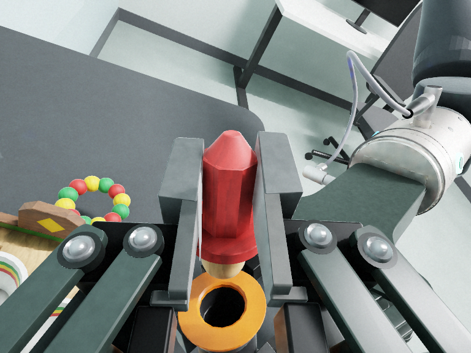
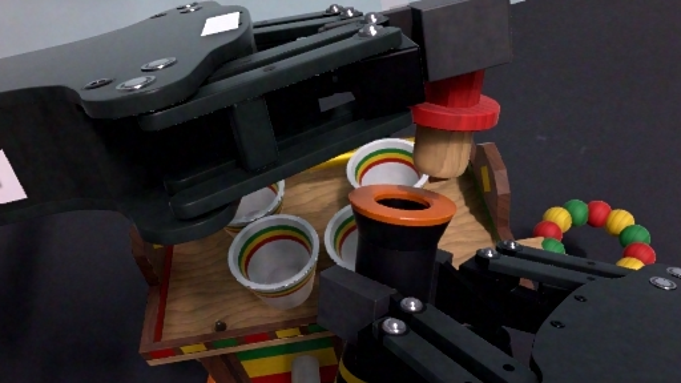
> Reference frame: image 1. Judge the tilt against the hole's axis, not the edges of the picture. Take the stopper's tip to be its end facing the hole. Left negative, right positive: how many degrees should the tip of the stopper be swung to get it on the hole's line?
7.3°
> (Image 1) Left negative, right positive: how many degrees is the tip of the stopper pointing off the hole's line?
-7.3°
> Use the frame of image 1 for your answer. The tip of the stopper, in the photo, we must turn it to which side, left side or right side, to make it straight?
right
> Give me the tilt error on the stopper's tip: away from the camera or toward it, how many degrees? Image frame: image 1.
Away from the camera, 3.1°
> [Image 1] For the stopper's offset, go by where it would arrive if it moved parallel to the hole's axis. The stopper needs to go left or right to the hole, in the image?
Left
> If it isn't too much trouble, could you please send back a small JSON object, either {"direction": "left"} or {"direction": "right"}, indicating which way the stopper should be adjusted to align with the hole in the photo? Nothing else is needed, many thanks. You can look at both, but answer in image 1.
{"direction": "left"}
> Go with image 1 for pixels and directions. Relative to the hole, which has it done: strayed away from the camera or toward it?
away
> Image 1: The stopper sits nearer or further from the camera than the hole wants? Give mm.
Further, 7.9 mm.
